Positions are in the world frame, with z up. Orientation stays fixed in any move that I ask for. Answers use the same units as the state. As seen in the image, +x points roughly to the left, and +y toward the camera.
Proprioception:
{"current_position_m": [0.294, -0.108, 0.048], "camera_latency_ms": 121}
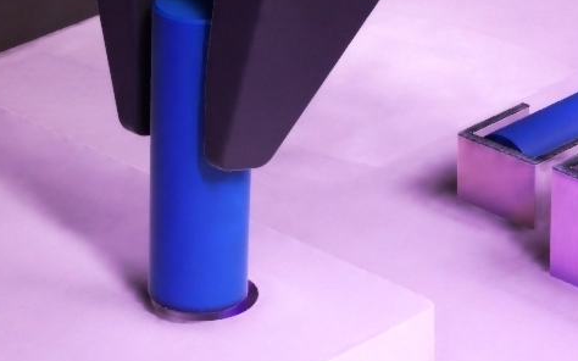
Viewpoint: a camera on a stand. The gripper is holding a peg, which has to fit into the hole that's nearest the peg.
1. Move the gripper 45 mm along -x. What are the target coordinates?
[0.249, -0.108, 0.048]
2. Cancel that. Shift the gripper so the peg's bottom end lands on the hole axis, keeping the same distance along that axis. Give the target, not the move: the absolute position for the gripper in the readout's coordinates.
[0.293, -0.111, 0.048]
